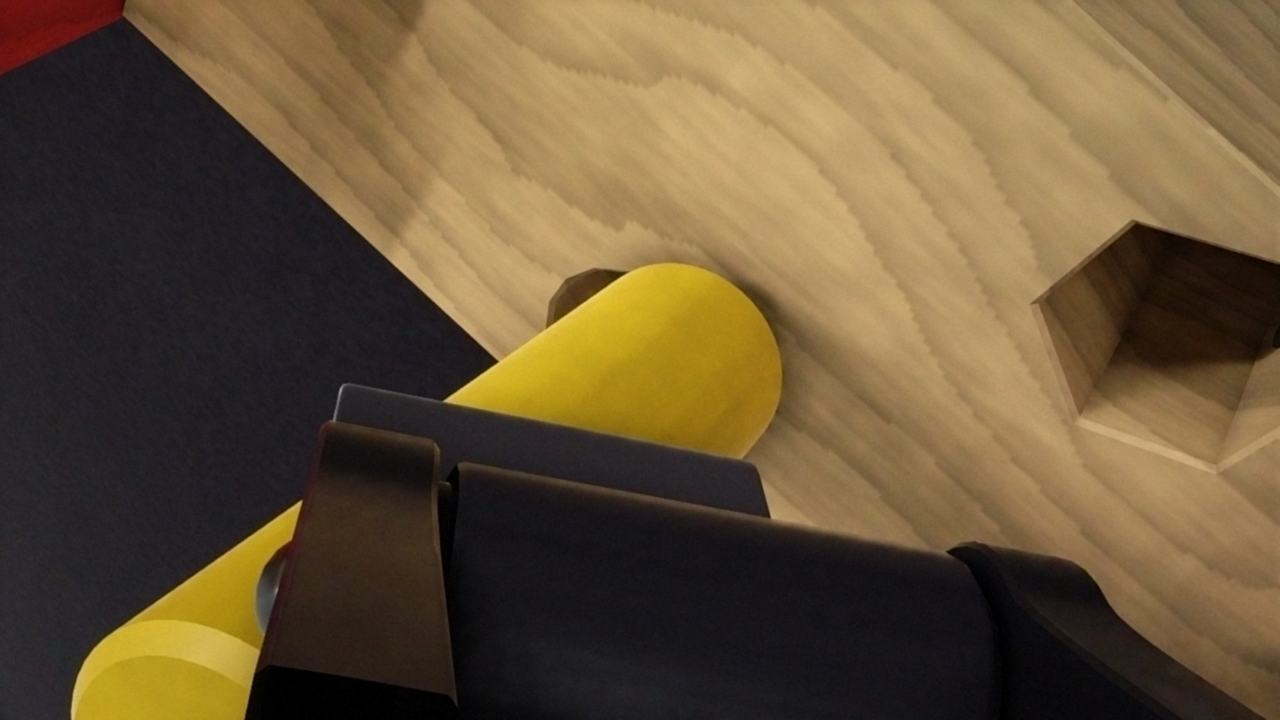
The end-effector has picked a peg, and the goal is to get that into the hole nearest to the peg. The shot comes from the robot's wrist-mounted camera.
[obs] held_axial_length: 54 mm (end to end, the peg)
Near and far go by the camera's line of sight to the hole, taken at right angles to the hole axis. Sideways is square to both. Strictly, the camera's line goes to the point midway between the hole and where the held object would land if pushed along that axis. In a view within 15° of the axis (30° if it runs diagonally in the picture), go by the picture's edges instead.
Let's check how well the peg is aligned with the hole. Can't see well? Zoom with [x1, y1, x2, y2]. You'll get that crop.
[340, 70, 980, 710]
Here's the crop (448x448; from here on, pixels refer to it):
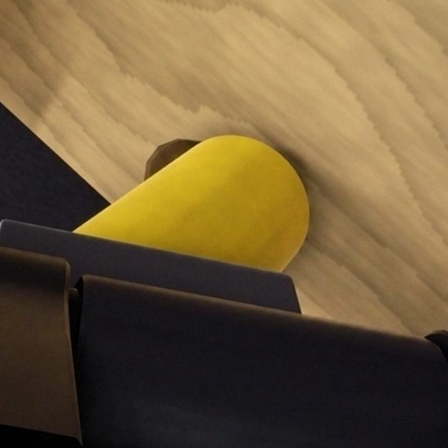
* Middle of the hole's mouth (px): (206,203)
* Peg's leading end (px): (241,203)
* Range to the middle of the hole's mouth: 11.1 cm
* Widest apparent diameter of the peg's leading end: 148 px
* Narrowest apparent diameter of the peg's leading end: 128 px

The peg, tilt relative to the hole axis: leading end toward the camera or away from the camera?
Away

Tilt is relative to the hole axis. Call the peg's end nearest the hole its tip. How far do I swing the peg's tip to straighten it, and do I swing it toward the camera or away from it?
17°, toward the camera
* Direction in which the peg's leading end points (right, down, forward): [0.38, -0.33, 0.86]
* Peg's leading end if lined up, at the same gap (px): (187,222)
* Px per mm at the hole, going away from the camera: 5.9

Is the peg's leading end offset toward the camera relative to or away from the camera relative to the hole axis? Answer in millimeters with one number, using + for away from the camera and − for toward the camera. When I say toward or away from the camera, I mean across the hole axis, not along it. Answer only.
-8.2

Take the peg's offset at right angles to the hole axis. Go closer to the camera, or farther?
Farther.
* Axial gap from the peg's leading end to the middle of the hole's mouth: 4.2 mm
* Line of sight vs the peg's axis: 29 deg
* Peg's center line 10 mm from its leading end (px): (204,238)
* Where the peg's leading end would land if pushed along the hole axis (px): (259,183)
